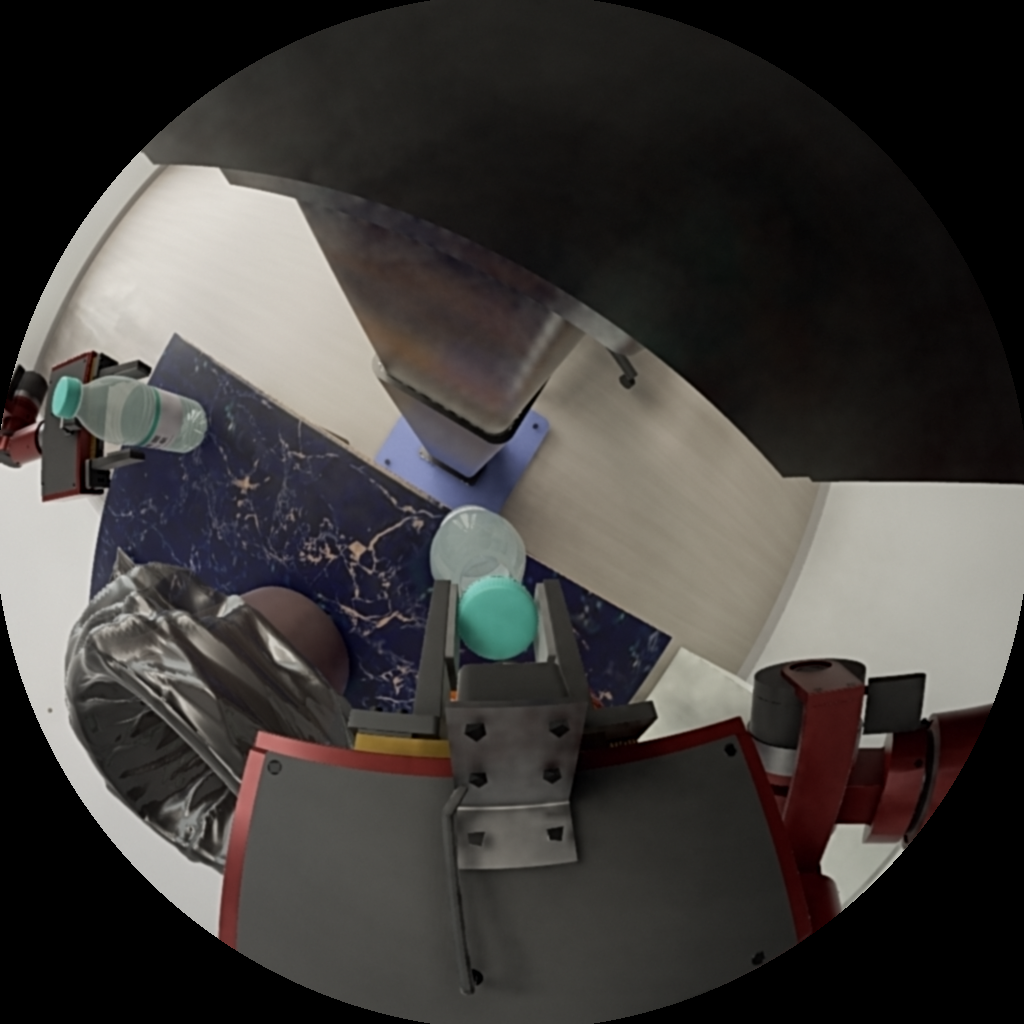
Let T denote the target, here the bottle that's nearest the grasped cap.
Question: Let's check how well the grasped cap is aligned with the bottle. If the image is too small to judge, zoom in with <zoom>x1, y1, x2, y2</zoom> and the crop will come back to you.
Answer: <zoom>410, 530, 580, 700</zoom>
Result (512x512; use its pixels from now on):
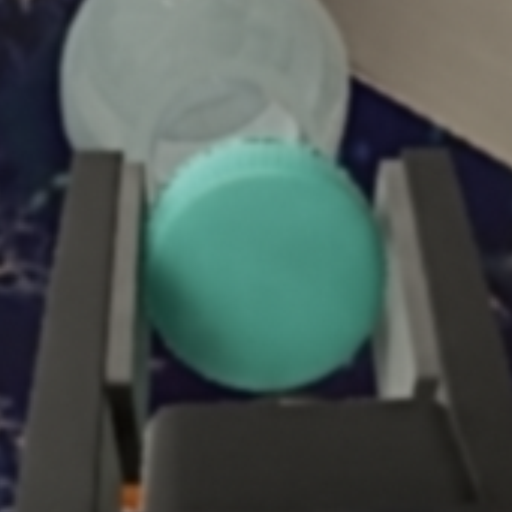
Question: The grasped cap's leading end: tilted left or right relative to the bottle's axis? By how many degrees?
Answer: 2.8° right
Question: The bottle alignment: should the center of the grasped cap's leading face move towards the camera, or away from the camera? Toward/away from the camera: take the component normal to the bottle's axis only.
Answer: Towards
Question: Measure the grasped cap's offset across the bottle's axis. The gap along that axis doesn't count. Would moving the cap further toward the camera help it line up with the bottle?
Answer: Yes
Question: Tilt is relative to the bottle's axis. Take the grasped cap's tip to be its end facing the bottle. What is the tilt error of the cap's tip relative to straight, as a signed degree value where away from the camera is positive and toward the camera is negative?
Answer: +4.7°
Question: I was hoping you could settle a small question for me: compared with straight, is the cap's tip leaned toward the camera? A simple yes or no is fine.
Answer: No
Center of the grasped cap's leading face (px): (260, 248)
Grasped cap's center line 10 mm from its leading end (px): (263, 267)
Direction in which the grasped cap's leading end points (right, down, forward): [-0.09, 0.01, 1.00]
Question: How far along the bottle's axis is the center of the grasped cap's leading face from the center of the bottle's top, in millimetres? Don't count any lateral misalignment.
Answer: Unclear when looking along the axis: about 19 to 39 mm. A look from the side would settle it.
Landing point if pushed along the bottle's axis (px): (241, 194)
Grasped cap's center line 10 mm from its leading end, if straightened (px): (269, 272)
